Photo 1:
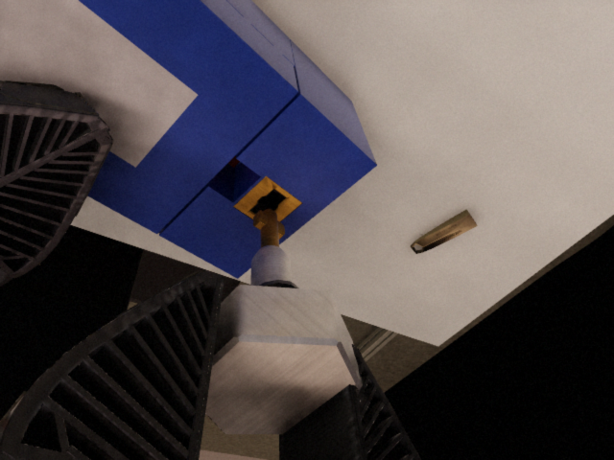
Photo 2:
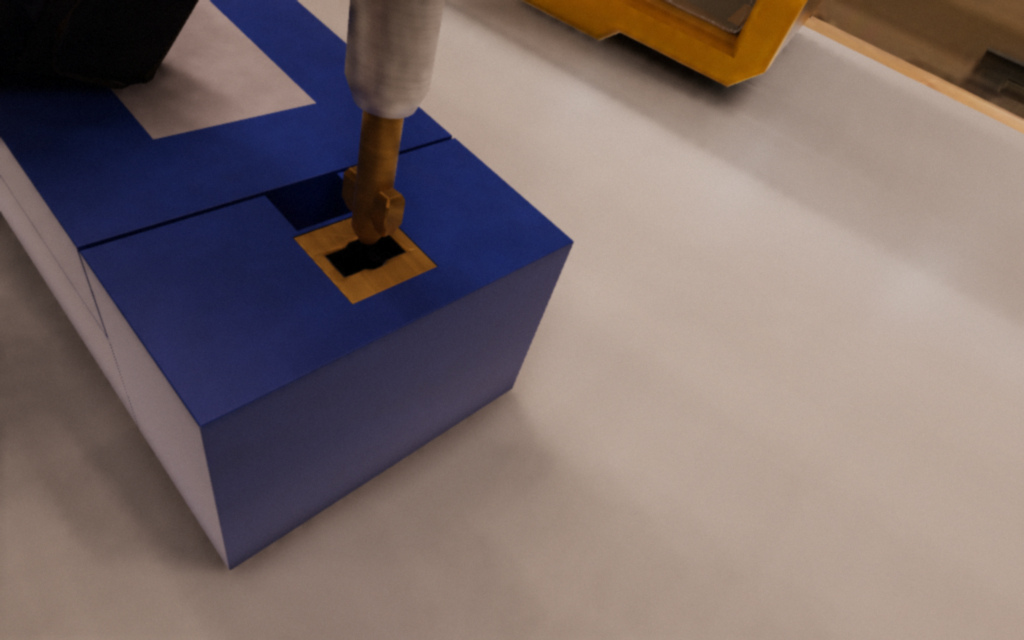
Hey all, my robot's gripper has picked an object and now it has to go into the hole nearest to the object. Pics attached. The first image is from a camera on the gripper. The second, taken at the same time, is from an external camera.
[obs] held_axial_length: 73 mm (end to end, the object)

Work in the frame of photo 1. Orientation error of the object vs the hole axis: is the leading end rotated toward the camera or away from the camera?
away
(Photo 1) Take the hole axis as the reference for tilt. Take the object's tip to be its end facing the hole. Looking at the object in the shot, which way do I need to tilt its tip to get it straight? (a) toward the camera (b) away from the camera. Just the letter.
a
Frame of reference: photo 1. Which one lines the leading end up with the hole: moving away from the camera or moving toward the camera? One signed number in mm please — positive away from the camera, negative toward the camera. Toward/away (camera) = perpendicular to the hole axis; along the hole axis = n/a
-1
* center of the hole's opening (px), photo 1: (268, 204)
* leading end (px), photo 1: (268, 211)
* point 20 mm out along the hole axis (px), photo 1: (269, 242)
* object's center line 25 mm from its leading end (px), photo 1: (270, 255)
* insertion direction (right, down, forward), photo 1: [-0.09, -0.66, 0.75]
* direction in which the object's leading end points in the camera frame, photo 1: [-0.10, -0.59, 0.80]
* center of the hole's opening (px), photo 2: (366, 251)
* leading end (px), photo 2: (367, 240)
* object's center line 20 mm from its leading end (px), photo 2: (380, 135)
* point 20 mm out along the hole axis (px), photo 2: (376, 157)
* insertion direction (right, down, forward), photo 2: [-0.24, 0.65, 0.72]
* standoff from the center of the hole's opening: 3 mm
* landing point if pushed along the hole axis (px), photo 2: (366, 254)
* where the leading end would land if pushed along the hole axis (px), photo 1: (268, 206)
